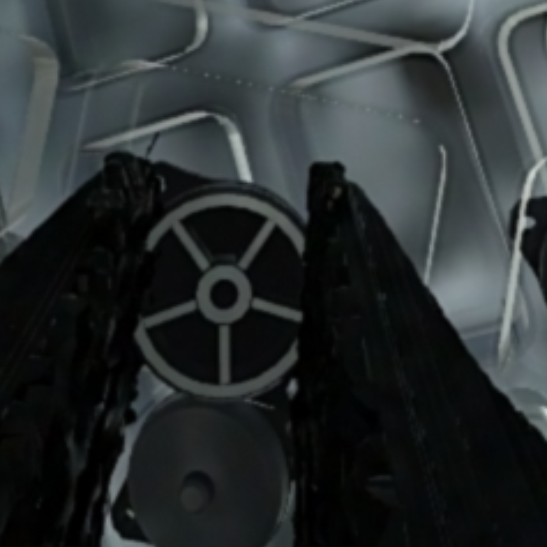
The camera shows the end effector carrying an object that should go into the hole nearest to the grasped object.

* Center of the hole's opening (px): (247, 205)
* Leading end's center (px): (225, 280)
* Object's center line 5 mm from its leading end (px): (224, 290)
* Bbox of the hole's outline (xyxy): [52, 50, 455, 381]
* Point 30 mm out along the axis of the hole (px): (149, 265)
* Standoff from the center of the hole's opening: 14 mm
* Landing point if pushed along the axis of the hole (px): (260, 251)
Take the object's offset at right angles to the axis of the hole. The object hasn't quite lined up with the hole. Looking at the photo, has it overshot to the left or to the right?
It has overshot to the right.
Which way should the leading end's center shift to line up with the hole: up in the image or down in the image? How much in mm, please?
5 mm up
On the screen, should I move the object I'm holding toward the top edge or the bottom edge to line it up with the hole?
top
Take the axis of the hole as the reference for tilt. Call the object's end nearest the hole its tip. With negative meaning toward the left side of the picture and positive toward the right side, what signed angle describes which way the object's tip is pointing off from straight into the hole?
-16°
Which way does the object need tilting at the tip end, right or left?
Right
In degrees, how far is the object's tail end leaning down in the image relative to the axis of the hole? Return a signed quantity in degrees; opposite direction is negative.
-3
